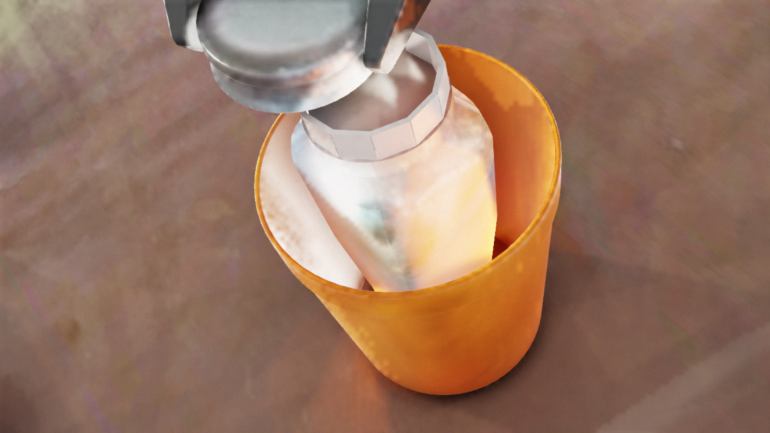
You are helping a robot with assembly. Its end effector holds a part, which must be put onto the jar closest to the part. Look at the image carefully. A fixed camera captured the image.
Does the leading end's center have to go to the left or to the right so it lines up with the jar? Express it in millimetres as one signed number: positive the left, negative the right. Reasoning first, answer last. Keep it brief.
Leading end at [298, 44], jar at [367, 75]
Gap along the axis ≈ 4.2 mm
Pushed straight on, it lands at [302, 56]
Its miss has a component of 55.0 px to the left
Scale that way ≈ 4.24 px/mm
Offset = 55.0 / 4.24 = 13.0 mm
Answer: -13.0

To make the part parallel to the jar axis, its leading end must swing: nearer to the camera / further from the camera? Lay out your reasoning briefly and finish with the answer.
If it were straight, the part would be seen about 48° from end-on
It's seen about 46° from end-on
Its upper end leans 48 - 46 = 2° nearer to the camera, so its leading end points further from the camera
Answer: nearer

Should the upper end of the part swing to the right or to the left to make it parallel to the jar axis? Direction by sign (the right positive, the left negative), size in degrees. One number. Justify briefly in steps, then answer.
Leading end at [298, 44]
10 mm back along its center line: [288, 13]
If it were straight, that would be at [285, 13]
The difference has a component of 2.8 px to the right
At about 4.43 px/mm, that's 2.8 / 4.43 = 0.6 mm
Its upper end leans asin(0.6 / 10) = 3° that way, so its leading end points to the left
Answer: -3

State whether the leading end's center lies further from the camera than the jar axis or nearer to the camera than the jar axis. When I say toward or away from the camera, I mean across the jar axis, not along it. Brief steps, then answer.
Leading end at [298, 44], jar at [367, 75]
Gap along the axis ≈ 4.2 mm
Pushed straight on, it lands at [302, 56]
Its miss has a component of 39.0 px further from the camera
Scale that way ≈ 3.03 px/mm
Offset = 39.0 / 3.03 = 12.9 mm
Answer: further

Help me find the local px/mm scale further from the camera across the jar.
3.1

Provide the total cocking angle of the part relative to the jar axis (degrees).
4°
